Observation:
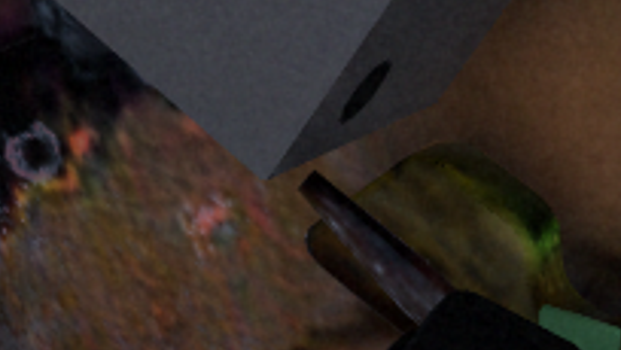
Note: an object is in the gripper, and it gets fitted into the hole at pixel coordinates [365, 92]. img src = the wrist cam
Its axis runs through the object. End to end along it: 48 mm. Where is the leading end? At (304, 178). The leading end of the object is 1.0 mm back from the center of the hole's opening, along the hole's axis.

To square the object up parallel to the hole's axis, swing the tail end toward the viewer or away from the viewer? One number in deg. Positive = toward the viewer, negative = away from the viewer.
11
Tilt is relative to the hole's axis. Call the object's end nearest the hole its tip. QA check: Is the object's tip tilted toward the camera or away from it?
The tip is tilted 11° toward the camera.
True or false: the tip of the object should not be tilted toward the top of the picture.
True
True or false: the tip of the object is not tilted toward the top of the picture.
False
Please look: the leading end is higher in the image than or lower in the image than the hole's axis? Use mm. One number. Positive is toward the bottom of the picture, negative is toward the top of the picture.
9.6
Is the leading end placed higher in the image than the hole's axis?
no
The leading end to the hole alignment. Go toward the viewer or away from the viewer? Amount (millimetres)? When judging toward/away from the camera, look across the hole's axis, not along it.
away, 0.1 mm
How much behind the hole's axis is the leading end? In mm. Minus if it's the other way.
-0.1
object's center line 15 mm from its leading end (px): (423, 292)
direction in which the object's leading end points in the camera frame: [-0.72, -0.69, -0.04]
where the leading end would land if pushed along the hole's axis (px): (296, 171)
